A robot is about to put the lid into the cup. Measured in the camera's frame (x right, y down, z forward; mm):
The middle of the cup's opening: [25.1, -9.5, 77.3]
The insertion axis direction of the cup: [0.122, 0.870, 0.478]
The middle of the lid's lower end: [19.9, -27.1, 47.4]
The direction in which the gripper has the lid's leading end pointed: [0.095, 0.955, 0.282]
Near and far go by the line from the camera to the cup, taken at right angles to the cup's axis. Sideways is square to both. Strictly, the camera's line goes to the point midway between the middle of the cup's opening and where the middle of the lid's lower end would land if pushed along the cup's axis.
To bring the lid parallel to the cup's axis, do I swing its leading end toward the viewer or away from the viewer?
away
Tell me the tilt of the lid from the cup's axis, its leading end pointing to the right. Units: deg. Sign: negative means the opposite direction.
2
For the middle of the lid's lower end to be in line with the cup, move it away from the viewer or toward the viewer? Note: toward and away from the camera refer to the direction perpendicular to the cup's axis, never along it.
away
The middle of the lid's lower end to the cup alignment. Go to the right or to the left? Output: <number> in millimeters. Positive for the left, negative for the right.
4.0
